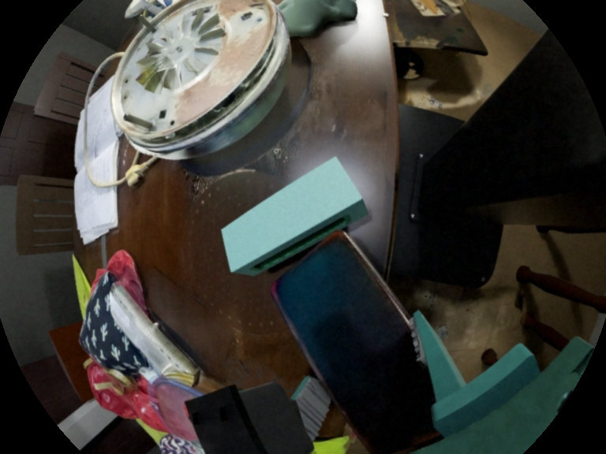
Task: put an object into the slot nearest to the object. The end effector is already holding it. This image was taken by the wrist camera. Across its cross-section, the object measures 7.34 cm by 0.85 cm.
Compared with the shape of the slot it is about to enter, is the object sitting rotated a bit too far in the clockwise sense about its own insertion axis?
No
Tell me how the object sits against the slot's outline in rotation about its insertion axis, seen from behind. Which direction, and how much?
Counterclockwise, 7.3 degrees
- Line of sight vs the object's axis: 67.0 degrees
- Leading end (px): [303, 259]
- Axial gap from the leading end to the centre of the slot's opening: 11.5 mm
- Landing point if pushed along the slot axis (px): [297, 245]
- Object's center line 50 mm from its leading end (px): [340, 319]
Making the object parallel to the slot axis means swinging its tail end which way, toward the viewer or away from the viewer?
Away
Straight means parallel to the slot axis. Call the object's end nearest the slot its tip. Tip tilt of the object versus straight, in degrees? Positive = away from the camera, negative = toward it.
+5.4°
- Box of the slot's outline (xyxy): [252, 216, 347, 269]
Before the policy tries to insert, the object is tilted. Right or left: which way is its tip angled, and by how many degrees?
Left, 9.0 degrees
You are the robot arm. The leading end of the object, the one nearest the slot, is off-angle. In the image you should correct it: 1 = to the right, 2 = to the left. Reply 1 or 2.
1
